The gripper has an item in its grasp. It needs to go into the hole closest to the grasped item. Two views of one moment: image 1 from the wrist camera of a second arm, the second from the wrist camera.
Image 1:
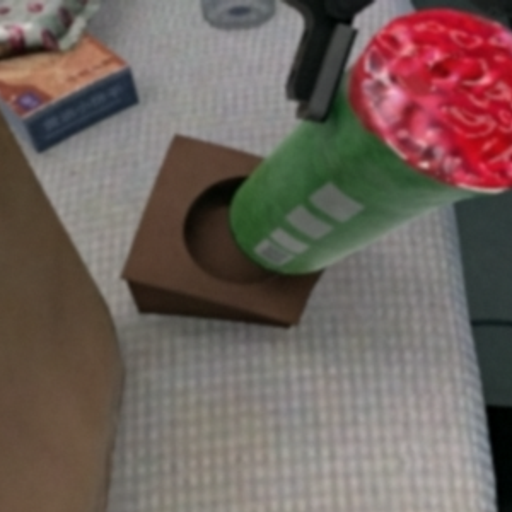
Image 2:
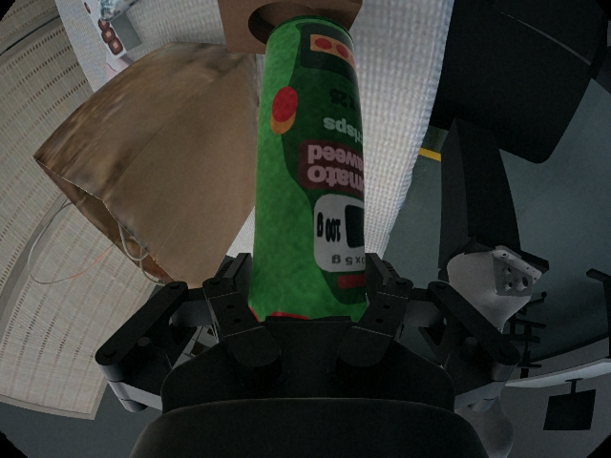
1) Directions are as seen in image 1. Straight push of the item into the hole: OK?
No. Tilt the item's tail end 8 degrees left and 7 degrees down in the image, pivoting on its leading end. Shift the item 22 mm left and 2 mm down in the image. Then push it straight in.
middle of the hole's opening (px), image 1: [245, 229]
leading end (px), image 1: [289, 221]
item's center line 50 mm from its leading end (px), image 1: [317, 199]
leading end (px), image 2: [310, 45]
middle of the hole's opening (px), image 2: [288, 29]
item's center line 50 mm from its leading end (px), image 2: [309, 93]
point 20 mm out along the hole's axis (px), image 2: [284, 45]
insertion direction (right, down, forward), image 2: [0.13, -0.99, -0.05]
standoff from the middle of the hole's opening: 23 mm
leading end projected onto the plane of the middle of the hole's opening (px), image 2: [313, 25]
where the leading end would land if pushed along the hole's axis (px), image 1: [284, 225]

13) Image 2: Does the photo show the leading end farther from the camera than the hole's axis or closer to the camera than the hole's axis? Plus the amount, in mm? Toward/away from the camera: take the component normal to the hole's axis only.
closer, 10 mm

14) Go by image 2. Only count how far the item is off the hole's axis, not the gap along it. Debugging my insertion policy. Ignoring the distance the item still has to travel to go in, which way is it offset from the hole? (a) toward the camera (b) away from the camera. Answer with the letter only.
a
